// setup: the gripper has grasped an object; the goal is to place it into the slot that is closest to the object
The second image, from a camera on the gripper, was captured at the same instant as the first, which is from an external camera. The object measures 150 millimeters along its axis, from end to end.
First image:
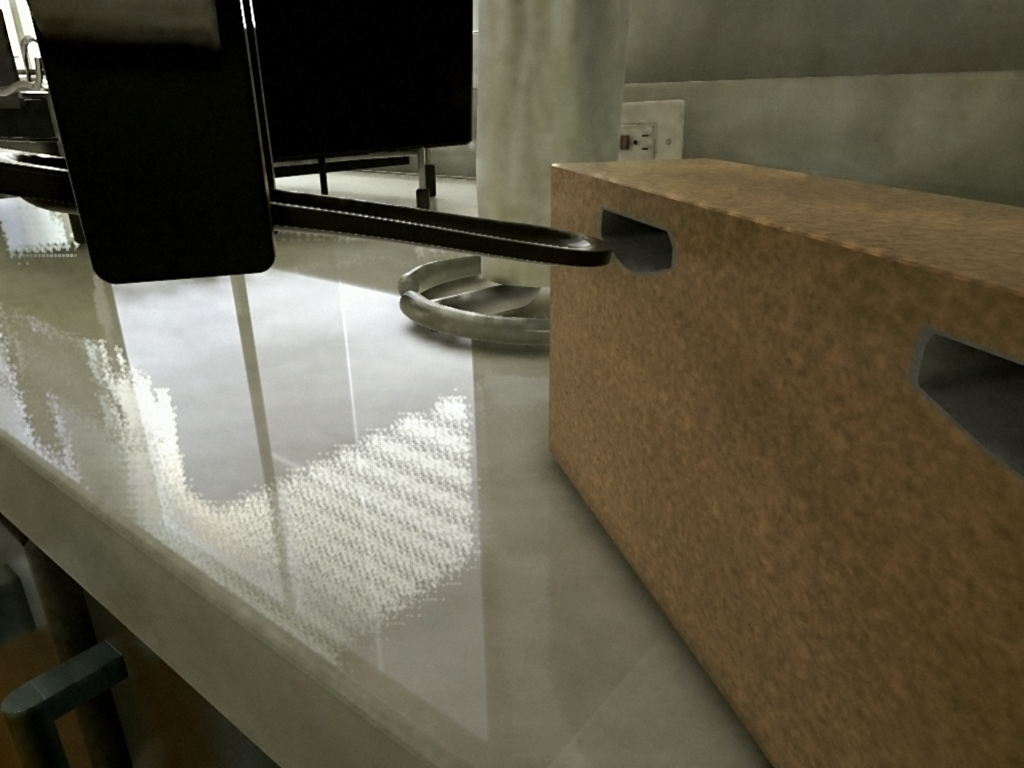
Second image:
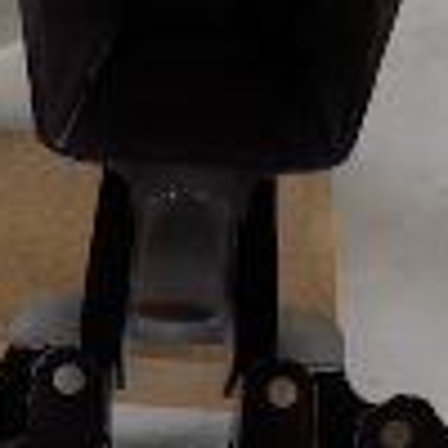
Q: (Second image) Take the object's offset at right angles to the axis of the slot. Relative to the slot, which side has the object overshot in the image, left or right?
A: Left
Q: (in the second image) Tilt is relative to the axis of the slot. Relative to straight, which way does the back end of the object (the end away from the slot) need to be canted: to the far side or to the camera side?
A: Far side
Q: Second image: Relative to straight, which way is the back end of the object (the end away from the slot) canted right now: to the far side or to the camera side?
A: Camera side
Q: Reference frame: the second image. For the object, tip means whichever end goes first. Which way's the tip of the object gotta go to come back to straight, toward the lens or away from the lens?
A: Toward
